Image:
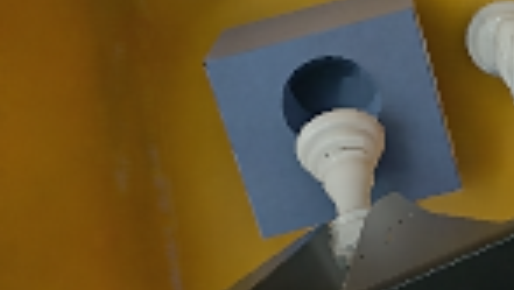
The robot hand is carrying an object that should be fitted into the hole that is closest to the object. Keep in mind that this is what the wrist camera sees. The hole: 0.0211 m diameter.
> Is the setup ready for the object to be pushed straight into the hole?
Not yet. Swing the object's rear end 14 deg left and 24 deg to the near side, pivoting on its leading end. Shift the object 2.5 mm left and 5.5 mm to the near side. Then push it straight in.
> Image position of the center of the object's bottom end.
x=339, y=137
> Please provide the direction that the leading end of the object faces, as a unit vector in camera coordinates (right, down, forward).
[-0.19, -0.60, 0.78]
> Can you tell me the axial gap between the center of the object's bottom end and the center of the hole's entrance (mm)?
4.8
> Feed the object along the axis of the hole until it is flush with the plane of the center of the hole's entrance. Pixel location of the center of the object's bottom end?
x=340, y=128
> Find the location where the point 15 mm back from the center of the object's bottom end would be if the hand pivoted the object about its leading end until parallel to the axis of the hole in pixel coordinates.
x=336, y=170
